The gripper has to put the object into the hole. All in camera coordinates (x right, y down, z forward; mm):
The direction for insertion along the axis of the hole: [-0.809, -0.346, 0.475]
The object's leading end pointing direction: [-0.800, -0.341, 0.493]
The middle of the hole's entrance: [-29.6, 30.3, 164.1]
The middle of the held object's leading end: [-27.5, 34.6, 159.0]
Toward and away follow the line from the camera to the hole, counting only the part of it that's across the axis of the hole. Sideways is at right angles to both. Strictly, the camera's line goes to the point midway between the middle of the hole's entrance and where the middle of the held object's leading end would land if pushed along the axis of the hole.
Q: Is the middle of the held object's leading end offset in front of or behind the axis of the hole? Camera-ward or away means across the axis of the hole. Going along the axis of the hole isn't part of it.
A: in front
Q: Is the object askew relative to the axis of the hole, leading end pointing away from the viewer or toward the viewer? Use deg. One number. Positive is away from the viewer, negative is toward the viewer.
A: 1.2
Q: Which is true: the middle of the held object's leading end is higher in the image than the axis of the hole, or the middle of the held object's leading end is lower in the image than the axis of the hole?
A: lower
